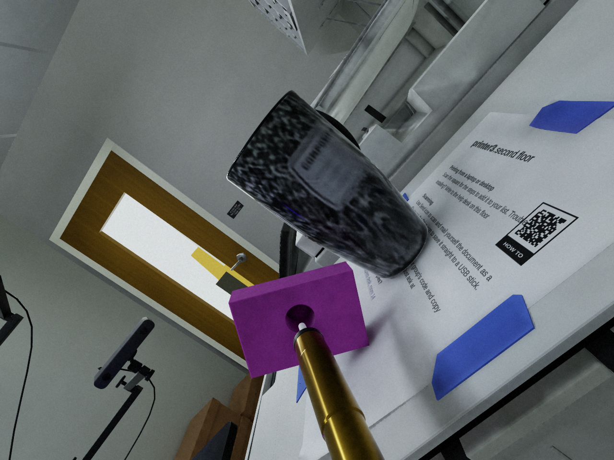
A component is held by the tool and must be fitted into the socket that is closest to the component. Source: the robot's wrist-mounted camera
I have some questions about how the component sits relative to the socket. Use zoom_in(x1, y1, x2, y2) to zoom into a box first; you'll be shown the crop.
zoom_in(270, 280, 370, 380)
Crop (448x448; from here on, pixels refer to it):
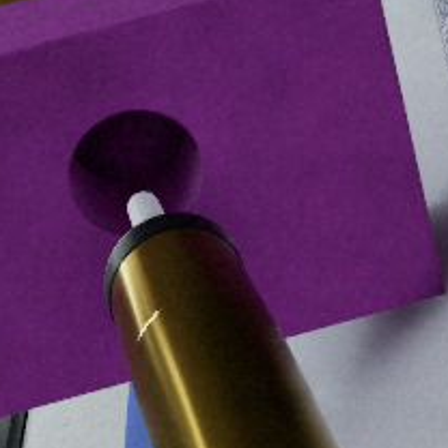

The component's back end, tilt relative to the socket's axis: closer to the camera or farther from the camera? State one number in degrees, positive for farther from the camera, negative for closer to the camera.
+2.3

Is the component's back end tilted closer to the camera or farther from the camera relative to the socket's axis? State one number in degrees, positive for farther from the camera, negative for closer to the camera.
+2.3

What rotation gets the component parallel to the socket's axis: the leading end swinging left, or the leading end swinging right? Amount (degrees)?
Right, 5.7°

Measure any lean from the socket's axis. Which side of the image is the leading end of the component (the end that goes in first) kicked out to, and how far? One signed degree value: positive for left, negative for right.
5.7°

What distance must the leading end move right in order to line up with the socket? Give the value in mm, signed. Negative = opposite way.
0
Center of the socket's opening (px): [136, 173]
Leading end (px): [142, 206]
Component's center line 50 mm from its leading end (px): [223, 401]
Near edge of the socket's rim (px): [123, 111]
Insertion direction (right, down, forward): [-0.10, -0.17, 0.98]
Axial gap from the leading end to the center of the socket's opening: 11 mm
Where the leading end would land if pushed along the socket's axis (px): [136, 174]
